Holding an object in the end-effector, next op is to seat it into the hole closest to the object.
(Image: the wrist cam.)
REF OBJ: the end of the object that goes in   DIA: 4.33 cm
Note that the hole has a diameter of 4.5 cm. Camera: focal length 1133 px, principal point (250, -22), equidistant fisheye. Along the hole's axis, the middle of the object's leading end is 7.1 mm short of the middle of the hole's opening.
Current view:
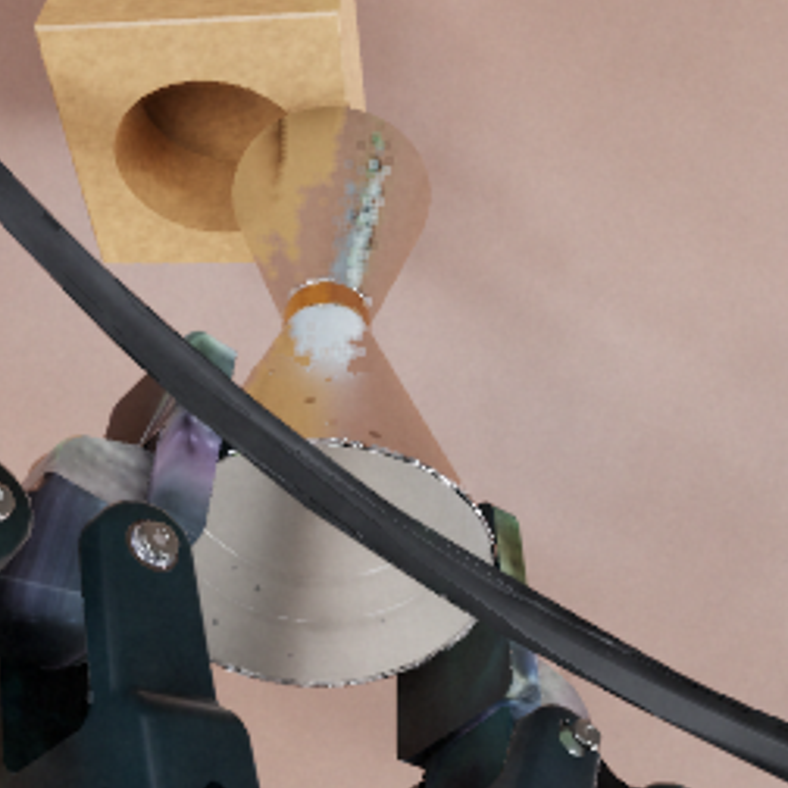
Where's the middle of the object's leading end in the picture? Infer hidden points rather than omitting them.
(331, 197)
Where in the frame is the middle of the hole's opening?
(212, 160)
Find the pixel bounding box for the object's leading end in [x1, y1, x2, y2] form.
[232, 105, 430, 282]
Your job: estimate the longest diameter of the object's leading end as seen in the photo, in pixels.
198 px
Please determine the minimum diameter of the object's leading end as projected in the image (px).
176 px
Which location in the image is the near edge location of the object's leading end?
(346, 106)
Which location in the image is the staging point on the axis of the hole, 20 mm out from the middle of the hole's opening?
(199, 222)
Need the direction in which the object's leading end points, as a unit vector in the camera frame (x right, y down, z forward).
[0.08, -0.26, 0.96]
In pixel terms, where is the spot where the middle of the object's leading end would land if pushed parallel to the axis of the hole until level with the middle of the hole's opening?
(333, 176)
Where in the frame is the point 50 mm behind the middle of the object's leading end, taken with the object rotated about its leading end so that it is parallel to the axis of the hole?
(316, 376)
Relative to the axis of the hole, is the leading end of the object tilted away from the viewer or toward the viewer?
Away
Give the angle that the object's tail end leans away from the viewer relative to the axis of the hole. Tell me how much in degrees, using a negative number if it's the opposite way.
-17
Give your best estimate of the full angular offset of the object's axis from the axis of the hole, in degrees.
17°
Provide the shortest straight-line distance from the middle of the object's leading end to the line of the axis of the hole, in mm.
27.2 mm
